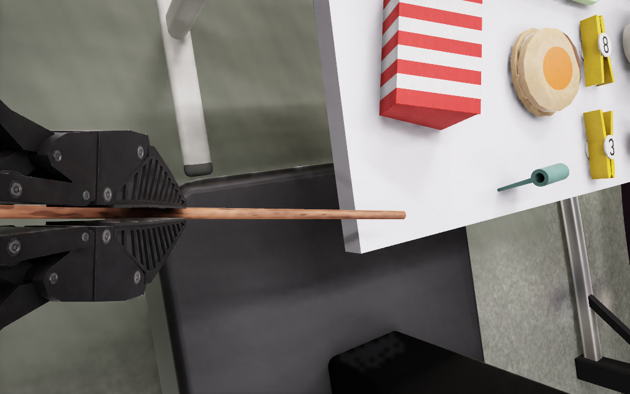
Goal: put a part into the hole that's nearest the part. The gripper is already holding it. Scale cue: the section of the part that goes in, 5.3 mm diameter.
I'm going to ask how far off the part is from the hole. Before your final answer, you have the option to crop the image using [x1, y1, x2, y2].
[320, 50, 600, 330]
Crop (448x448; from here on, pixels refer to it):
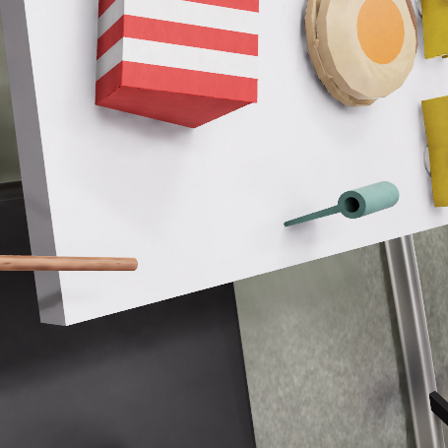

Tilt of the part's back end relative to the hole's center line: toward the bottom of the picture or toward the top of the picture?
up

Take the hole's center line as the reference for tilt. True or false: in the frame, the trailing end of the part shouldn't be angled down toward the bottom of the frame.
False

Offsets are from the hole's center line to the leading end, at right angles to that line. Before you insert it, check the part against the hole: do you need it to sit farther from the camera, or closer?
Farther

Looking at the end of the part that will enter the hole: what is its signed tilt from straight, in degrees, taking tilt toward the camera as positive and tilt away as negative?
12°

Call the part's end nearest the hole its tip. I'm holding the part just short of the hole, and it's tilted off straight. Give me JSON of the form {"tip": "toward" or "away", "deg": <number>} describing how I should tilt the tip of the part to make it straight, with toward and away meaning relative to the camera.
{"tip": "away", "deg": 12}
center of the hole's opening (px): (351, 204)
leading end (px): (135, 264)
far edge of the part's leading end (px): (132, 265)
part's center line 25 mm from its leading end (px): (74, 263)
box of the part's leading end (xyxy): [132, 257, 138, 270]
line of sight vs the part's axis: 61°
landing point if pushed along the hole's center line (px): (360, 197)
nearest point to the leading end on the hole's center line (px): (128, 272)
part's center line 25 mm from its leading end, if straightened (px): (85, 279)
